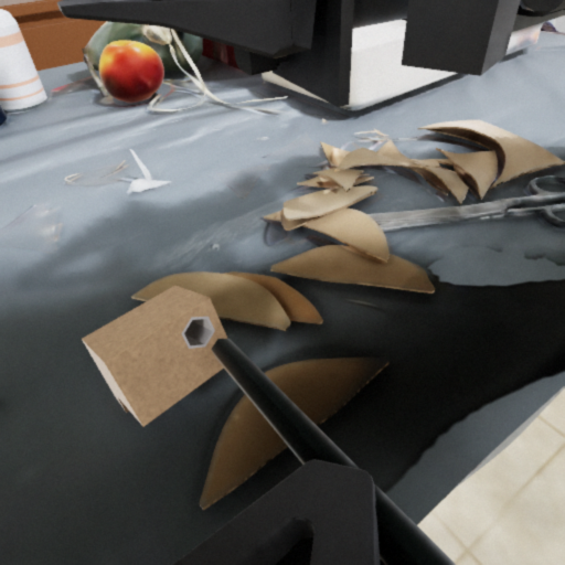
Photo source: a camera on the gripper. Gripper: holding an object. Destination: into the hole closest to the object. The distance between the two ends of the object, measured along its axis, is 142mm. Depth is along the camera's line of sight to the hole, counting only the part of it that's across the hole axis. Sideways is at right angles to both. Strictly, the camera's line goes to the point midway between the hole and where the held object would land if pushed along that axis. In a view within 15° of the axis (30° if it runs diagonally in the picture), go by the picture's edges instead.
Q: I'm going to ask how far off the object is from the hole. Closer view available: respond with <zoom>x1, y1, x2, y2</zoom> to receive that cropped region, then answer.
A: <zoom>120, 290, 270, 440</zoom>
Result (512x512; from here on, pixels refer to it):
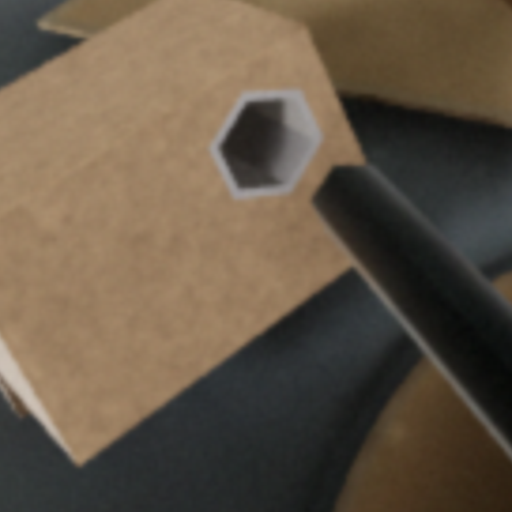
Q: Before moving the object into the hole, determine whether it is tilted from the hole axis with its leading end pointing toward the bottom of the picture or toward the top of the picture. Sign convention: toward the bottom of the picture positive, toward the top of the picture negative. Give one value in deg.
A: -9
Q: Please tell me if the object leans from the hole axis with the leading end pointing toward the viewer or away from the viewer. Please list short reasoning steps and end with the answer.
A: Leading end at [347, 196]
30 mm back along its center line: [449, 309]
If it were straight, that would be at [502, 277]
The difference has a component of 28.6 px toward the viewer
At about 7.99 px/mm, that's 28.6 / 7.99 = 3.6 mm
Its rear end leans asin(3.6 / 30) = 7° that way, so its leading end points away from the viewer
So: away
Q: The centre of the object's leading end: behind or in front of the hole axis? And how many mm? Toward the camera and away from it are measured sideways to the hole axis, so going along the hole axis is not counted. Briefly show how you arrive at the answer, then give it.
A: Leading end at [347, 196], hole at [267, 143]
Gap along the axis ≈ 13.0 mm
Pushed straight in, it lands at [292, 167]
Its miss has a component of 33.9 px away from the viewer
Scale that way ≈ 7.24 px/mm
Offset = 33.9 / 7.24 = 4.7 mm
So: behind, 4.7 mm
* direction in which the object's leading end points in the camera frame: [-0.45, -0.22, 0.87]
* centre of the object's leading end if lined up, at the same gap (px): [320, 170]
